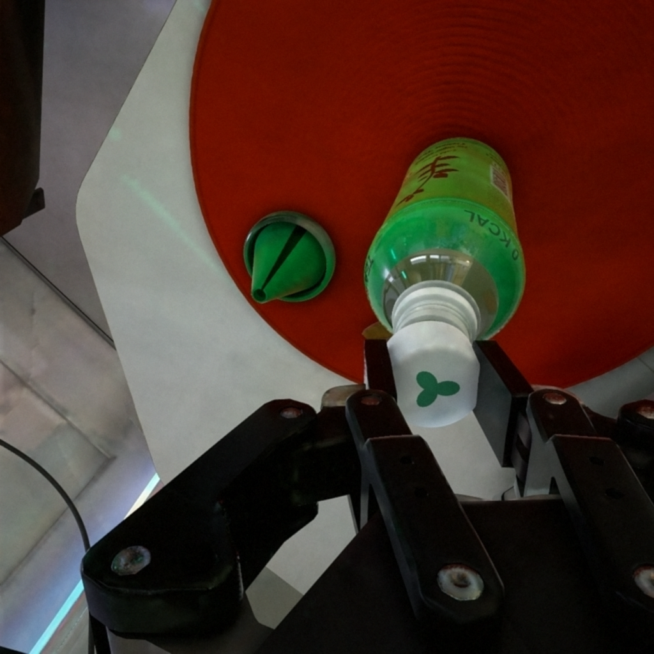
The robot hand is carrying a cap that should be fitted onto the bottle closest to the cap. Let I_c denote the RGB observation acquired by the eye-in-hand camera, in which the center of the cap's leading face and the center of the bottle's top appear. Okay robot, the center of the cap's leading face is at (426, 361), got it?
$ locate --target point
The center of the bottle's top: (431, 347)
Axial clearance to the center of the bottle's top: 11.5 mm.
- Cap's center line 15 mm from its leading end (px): (433, 386)
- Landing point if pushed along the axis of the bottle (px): (429, 343)
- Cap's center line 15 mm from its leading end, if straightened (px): (422, 388)
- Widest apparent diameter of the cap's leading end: 94 px
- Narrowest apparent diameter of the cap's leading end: 79 px
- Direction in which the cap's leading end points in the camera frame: [0.01, -0.45, 0.89]
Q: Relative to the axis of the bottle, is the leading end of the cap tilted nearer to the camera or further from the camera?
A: Further
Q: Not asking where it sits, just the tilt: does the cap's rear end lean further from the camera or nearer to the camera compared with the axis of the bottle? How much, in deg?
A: Nearer, 4°
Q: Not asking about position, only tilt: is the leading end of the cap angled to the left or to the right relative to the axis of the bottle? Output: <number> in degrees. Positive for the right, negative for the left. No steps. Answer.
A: -13
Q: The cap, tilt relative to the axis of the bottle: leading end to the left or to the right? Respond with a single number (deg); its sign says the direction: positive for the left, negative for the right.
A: 13
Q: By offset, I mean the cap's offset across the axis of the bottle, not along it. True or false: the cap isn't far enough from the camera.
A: True
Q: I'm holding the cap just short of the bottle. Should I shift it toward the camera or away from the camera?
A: I should shift it away from the camera.
